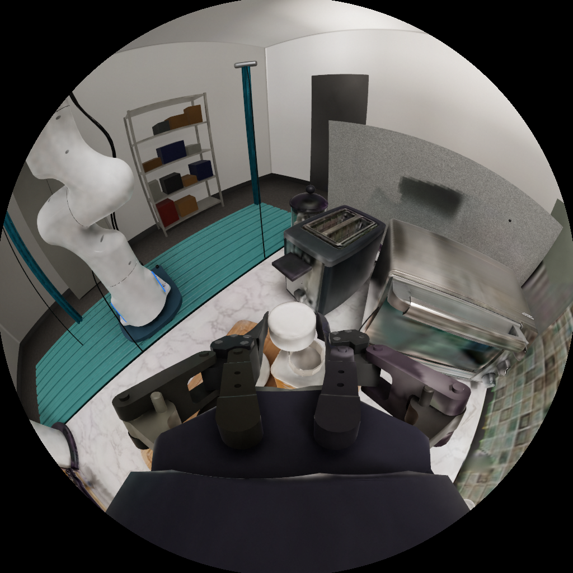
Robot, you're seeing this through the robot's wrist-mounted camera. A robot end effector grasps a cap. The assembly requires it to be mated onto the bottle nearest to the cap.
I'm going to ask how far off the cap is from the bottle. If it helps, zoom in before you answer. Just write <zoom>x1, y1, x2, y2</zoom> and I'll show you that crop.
<zoom>240, 280, 350, 390</zoom>
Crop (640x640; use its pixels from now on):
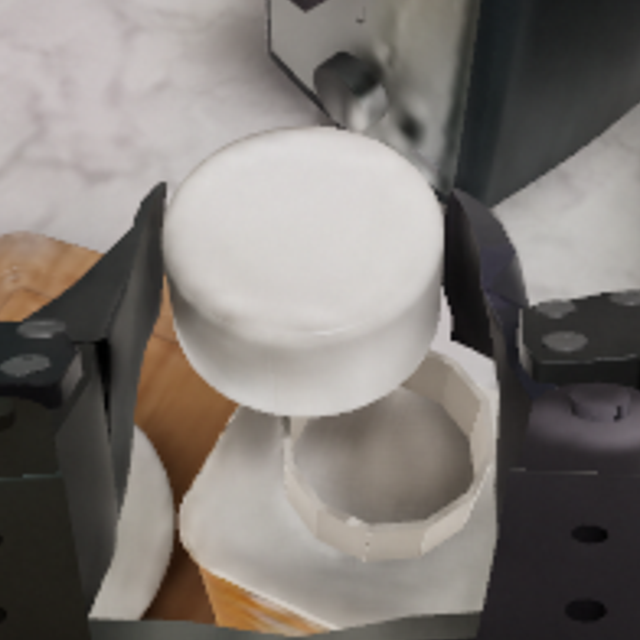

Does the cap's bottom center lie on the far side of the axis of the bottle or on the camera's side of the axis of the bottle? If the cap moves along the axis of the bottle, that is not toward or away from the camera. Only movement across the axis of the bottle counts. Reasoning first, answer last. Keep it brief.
Bottom at (306, 307), bottle at (388, 432)
Gap along the axis ≈ 23.1 mm
Pushed straight on, it lands at (306, 369)
Its miss has a component of 57.5 px away from the camera
Scale that way ≈ 5.19 px/mm
Offset = 57.5 / 5.19 = 11.1 mm
Answer: Far side

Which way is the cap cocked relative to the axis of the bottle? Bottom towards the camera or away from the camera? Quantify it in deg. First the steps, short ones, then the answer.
If it were straight, the cap would be seen about 29° from end-on
It's seen about 36° from end-on
Its tail end leans 36 - 29 = 7° away from the camera, so its bottom points towards the camera
Answer: 7 degrees towards

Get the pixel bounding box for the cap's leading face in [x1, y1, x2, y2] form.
[175, 207, 439, 421]

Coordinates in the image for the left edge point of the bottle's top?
(280, 424)

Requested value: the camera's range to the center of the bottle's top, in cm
20.2 cm

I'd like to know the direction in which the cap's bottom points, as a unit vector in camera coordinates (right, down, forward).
[0.04, 0.76, 0.65]

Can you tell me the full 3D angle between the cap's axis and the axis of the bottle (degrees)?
7
